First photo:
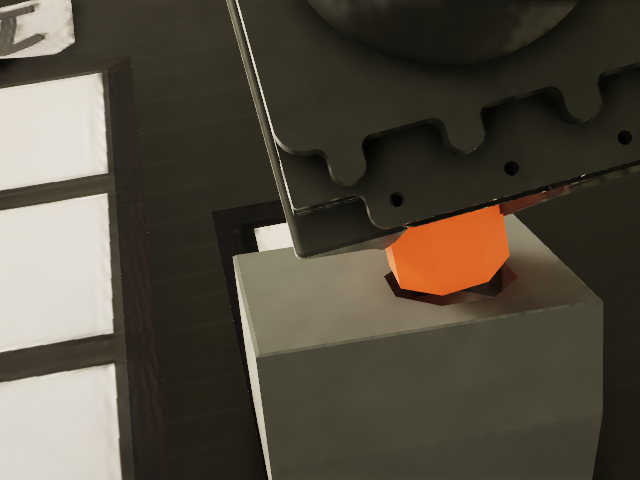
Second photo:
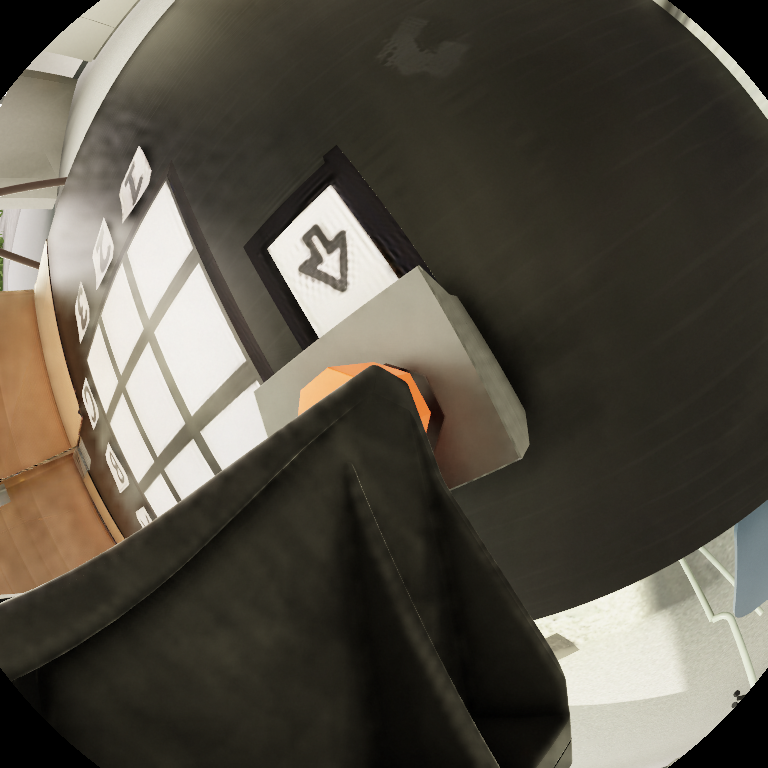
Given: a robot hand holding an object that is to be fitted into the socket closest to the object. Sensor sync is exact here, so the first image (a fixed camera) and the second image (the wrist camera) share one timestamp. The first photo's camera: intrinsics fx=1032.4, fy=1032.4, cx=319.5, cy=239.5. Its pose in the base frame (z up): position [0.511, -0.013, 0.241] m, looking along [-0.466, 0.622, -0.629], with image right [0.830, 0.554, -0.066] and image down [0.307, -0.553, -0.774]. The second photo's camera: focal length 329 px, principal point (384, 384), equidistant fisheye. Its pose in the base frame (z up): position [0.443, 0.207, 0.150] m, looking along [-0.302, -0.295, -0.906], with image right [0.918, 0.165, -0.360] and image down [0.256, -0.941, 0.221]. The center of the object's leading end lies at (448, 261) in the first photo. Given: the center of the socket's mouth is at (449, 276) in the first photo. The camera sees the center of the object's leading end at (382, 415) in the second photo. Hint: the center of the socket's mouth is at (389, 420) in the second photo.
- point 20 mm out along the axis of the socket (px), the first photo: (446, 204)
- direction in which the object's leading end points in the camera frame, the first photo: [0.23, 0.85, 0.48]
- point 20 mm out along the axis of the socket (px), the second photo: (352, 423)
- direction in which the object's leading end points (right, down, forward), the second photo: [0.55, -0.12, 0.83]
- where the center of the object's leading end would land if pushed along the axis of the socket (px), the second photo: (388, 415)
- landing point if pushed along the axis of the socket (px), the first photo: (449, 274)
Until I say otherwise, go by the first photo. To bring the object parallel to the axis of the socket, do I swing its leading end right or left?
left
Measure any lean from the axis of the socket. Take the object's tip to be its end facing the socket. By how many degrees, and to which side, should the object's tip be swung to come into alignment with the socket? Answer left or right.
6.9 degrees, left
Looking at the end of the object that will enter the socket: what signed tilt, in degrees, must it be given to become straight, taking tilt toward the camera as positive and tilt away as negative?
8.5°
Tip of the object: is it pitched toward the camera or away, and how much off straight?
Away, 8.5°
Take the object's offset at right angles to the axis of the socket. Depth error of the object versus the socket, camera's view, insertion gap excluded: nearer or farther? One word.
farther
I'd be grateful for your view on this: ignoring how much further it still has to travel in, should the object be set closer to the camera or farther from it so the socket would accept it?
closer
